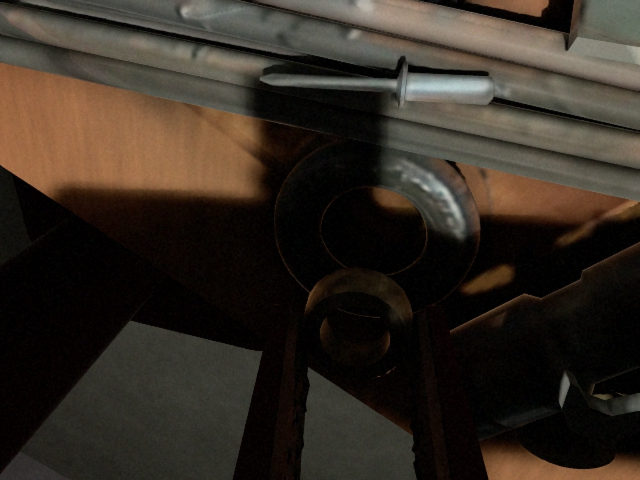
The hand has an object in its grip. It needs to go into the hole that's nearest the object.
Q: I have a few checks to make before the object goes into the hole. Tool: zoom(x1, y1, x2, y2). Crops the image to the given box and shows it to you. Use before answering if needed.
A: zoom(230, 100, 520, 390)
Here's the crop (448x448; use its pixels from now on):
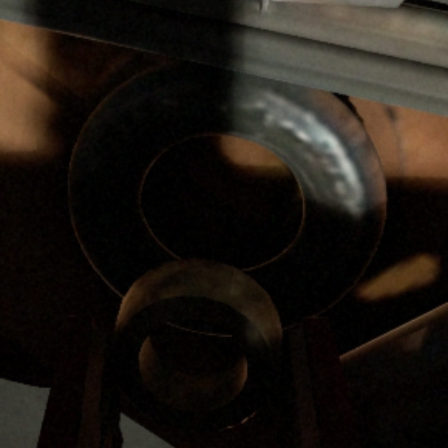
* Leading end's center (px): [198, 333]
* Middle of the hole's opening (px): [217, 222]
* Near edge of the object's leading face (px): [213, 260]
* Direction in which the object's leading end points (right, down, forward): [0.17, -0.36, 0.92]
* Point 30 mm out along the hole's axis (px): [191, 347]
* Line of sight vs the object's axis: 31°
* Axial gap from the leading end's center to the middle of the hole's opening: 0.0204 m
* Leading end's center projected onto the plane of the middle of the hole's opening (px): [214, 252]

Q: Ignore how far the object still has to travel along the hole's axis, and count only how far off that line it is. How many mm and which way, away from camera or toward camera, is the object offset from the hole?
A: 5.8 mm away from the camera.

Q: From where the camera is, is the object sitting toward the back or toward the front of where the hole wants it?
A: back

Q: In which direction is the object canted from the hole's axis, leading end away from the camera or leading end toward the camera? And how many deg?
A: Away, 10°
